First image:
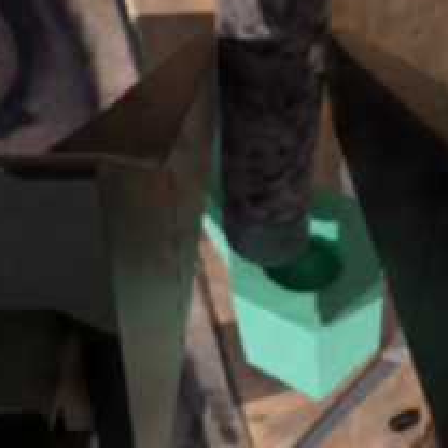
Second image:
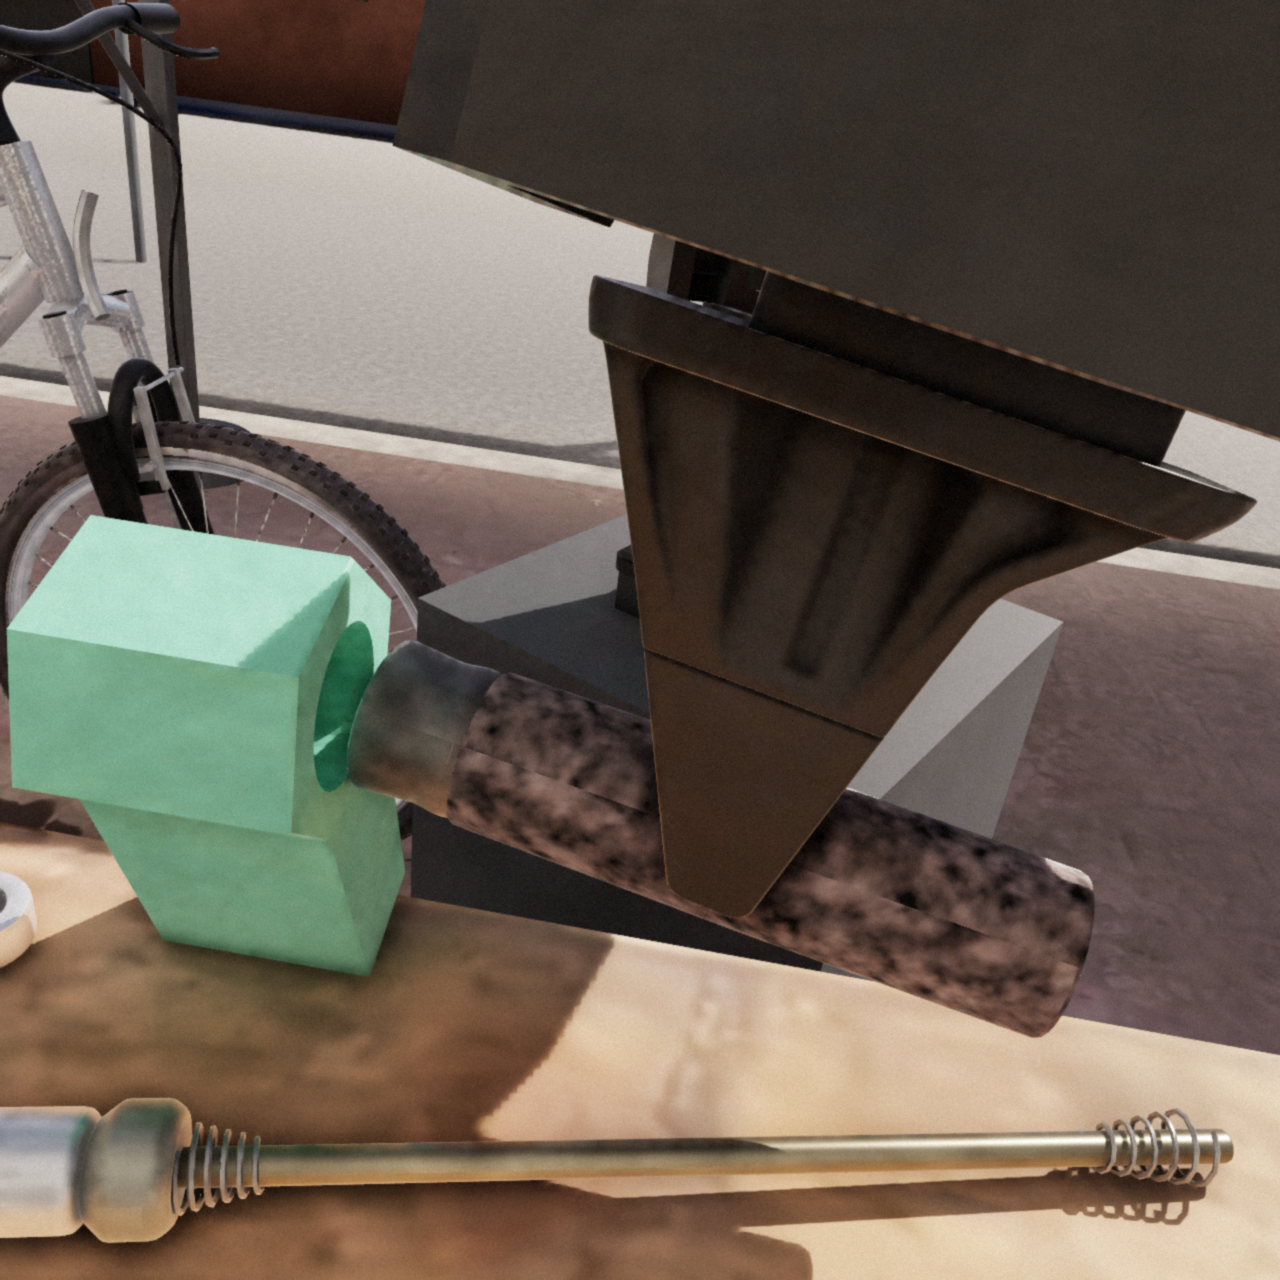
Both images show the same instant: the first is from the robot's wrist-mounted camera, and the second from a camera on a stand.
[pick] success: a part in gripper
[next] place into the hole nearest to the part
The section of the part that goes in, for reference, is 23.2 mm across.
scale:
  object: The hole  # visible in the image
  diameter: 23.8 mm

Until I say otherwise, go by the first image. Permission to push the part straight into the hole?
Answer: No. Swing the part's rear end 6° left and 8° towards the camera, pivoting on its leading end. Move the part 8.3 mm right and 3.3 mm towards the camera. Then push it straight in.
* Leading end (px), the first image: (265, 229)
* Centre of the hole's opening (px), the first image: (300, 243)
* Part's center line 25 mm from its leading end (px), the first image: (267, 154)
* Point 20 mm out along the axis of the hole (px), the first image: (295, 195)
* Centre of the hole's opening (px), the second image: (345, 706)
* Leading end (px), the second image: (379, 710)
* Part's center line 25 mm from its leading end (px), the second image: (539, 769)
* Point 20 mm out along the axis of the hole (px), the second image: (488, 730)
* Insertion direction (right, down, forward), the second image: [-0.99, -0.16, 0.05]
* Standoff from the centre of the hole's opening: 2.3 mm
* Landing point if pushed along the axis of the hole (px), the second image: (363, 708)
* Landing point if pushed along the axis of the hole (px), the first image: (266, 234)
